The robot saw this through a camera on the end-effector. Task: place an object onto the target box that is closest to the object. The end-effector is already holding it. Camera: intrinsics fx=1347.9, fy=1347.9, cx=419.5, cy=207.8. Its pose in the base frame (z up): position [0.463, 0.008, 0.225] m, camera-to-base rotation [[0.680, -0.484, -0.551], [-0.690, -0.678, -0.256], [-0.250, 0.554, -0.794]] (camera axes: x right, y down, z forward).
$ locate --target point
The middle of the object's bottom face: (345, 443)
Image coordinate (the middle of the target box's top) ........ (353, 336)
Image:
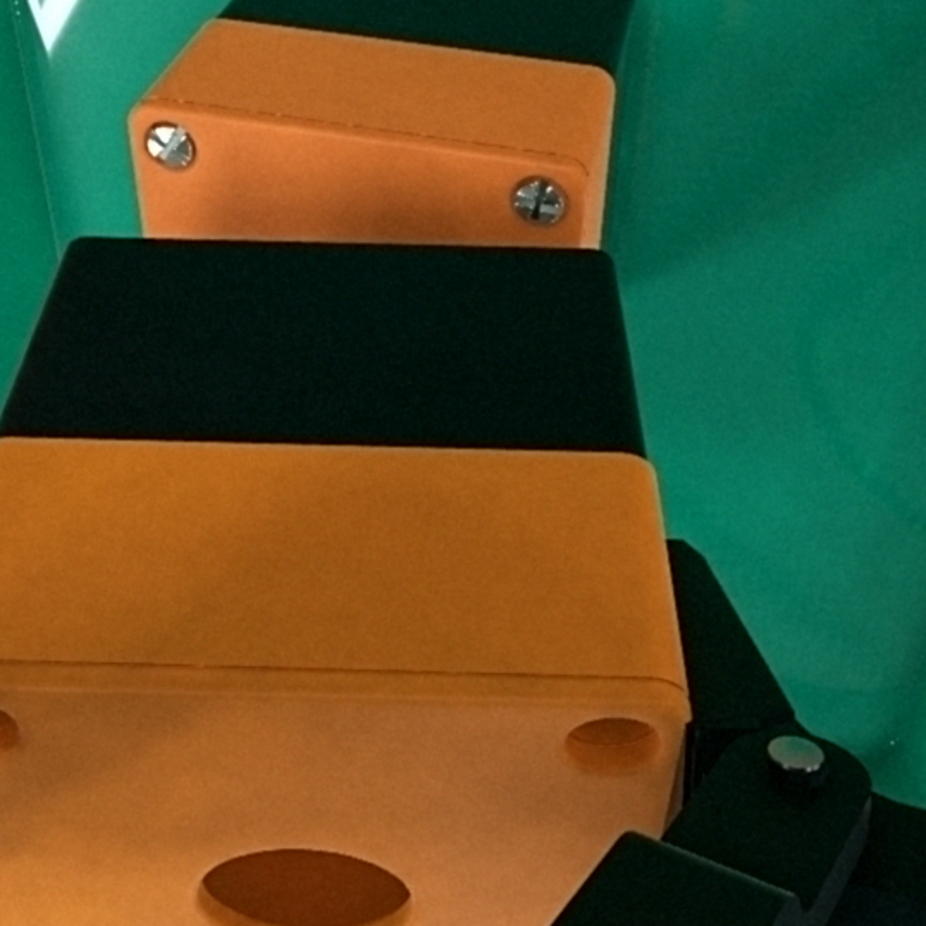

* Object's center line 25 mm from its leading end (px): (332, 589)
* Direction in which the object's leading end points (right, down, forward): [0.02, -0.61, 0.79]
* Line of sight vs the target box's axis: 44°
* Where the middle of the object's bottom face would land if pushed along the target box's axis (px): (396, 324)
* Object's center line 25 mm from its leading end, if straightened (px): (288, 577)

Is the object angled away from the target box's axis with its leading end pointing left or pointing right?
Left

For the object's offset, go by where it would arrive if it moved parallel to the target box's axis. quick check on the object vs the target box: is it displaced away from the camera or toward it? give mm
toward the camera, 6.3 mm

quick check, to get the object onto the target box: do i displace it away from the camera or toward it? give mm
away from the camera, 6.3 mm

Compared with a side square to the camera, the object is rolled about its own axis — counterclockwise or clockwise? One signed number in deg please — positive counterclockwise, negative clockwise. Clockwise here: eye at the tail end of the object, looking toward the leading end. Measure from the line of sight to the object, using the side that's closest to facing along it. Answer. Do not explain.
5

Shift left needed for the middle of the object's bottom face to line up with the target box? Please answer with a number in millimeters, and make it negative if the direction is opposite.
5.4

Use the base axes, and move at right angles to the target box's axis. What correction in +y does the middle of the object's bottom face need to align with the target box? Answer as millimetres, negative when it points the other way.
2.2

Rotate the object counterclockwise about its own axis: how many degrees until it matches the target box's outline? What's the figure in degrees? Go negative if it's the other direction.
1

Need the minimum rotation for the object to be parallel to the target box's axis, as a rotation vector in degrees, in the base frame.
[-11, -7, 0]

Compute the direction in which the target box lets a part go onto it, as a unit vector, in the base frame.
[0.00, 0.00, -1.00]

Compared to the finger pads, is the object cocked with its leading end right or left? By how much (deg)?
0°
